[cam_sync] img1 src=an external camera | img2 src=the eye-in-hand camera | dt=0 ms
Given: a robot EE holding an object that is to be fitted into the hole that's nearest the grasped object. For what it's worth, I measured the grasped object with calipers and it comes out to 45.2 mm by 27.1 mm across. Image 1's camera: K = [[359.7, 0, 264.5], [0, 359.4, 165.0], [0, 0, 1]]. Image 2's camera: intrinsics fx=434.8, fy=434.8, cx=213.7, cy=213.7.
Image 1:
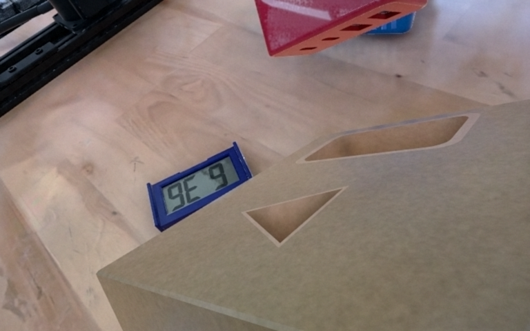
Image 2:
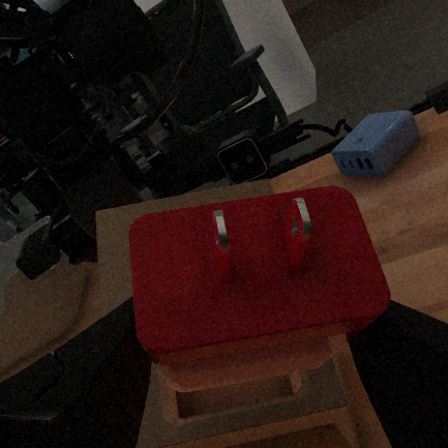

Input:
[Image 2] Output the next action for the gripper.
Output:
Swing the object's back end 2.7° left and 6.6° away from the camera, pivoting on its leading end. Move the object 4 mm left and 1 mm away from the camera. Then guide it straight in.
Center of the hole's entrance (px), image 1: (380, 139)
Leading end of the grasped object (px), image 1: (343, 33)
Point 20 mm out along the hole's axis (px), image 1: (365, 78)
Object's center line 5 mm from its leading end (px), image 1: (339, 17)
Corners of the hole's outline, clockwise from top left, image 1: (299, 162), (339, 136), (472, 114), (446, 144)
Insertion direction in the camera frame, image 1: [0.31, 0.93, 0.21]
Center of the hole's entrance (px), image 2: (230, 364)
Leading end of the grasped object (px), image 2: (240, 333)
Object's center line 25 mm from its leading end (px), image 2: (245, 308)
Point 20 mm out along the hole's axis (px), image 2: (228, 346)
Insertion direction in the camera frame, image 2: [0.06, 0.57, 0.82]
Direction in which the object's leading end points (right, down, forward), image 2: [0.01, 0.48, 0.88]
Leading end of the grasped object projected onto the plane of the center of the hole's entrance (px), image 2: (241, 367)
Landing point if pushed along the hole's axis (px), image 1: (371, 139)
